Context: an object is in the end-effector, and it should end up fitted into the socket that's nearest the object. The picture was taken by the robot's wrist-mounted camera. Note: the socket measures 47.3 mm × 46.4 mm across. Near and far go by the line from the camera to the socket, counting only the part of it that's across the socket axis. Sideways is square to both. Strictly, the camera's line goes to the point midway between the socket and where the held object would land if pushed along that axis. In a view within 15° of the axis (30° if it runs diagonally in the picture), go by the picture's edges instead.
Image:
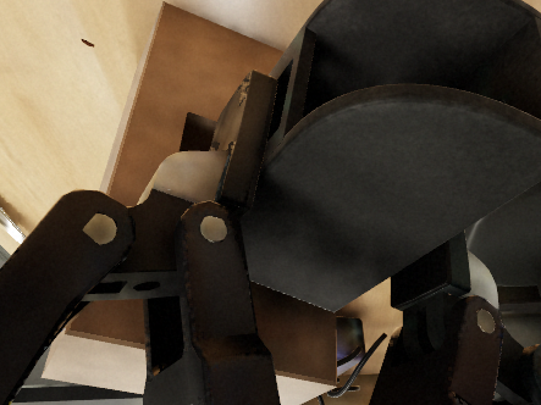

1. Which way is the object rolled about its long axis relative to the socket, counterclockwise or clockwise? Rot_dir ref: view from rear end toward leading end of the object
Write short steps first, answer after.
Across its leading end, its midline runs from (210, 190) to (341, 246)
Matched to the socket, that would run from (208, 197) to (341, 239)
So it's rolled about 7° clockwise
Final answer: Clockwise
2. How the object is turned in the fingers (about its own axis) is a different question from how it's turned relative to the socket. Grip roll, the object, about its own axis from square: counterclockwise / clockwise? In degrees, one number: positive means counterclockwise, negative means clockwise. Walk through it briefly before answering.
Across its leading end, its midline runs from (210, 190) to (341, 246)
Square in the fingers, that would run from (208, 194) to (341, 242)
So it's rolled about 4° clockwise
Final answer: -4
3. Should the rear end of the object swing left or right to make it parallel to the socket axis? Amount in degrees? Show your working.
Leading end at (278, 219)
50 mm back along its center line: (377, 121)
If it were straight, that would be at (373, 119)
The difference has a component of 3.7 px right
At about 4.35 px/mm, that's 3.7 / 4.35 = 0.9 mm
Its rear end leans asin(0.9 / 50) = 1° that way, so its leading end points left
Final answer: Left, 1°
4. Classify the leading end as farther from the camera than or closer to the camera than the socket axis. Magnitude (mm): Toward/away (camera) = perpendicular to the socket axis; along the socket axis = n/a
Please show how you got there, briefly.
Leading end at (278, 219), socket at (246, 191)
Gap along the axis ≈ 8.3 mm
Pushed straight in, it lands at (266, 232)
Its miss has a component of 17.5 px closer to the camera
Scale that way ≈ 2.56 px/mm
Offset = 17.5 / 2.56 = 6.8 mm
Final answer: Closer, 6.8 mm
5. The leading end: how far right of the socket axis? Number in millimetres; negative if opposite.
12.8
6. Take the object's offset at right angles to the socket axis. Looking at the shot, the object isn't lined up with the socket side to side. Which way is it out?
Right
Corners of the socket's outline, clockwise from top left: (187, 111), (312, 155), (310, 278), (160, 238)
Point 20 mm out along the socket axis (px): (274, 157)
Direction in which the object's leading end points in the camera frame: [-0.48, 0.53, 0.70]
